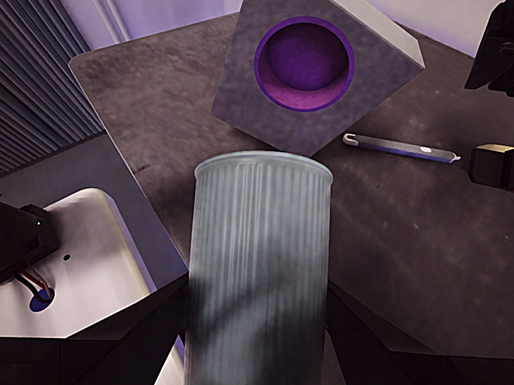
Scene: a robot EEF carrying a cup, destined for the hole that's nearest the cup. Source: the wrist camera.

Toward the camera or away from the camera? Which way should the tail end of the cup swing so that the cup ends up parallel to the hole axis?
toward
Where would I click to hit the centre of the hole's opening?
(300, 73)
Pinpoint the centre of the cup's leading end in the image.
(263, 179)
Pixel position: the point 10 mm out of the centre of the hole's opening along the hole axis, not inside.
(299, 79)
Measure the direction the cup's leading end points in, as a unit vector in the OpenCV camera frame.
[0.04, -0.91, 0.40]
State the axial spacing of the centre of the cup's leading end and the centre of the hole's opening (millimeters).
118.8 mm
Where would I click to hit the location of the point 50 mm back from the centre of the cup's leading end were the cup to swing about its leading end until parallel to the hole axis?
(236, 264)
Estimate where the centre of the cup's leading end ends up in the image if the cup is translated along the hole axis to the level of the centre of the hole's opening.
(296, 72)
